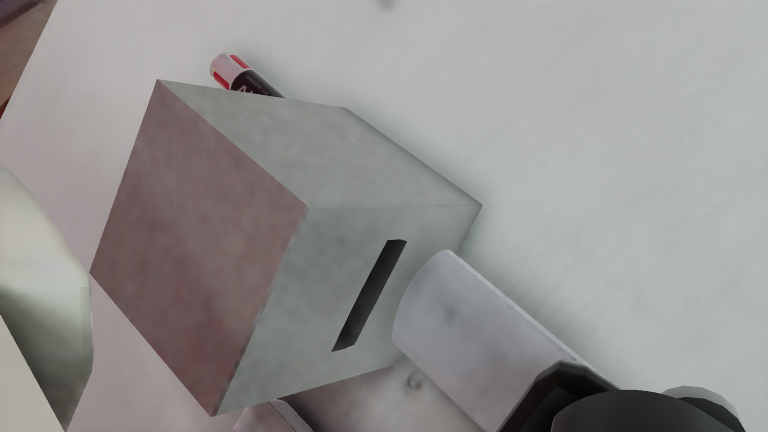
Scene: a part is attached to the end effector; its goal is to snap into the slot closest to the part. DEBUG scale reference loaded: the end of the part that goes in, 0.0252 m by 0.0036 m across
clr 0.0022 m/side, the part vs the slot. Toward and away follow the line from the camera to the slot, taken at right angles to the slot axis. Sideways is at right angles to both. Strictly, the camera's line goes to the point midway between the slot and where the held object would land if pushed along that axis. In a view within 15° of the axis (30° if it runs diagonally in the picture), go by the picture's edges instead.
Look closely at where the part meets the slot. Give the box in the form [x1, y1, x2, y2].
[240, 82, 590, 432]
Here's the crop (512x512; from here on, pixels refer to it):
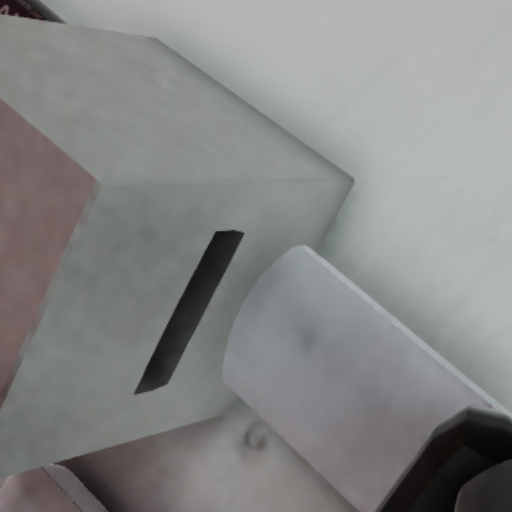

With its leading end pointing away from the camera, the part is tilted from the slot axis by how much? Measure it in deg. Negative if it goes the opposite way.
-3

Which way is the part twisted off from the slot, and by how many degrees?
Counterclockwise, 3°
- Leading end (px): (248, 300)
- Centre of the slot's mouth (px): (188, 313)
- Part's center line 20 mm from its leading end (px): (349, 389)
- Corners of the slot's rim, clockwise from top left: (213, 231), (247, 229), (165, 387), (131, 395)
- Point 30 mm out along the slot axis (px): (336, 443)
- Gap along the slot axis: 6.4 mm
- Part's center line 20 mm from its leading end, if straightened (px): (349, 385)
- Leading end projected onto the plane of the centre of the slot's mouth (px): (218, 275)
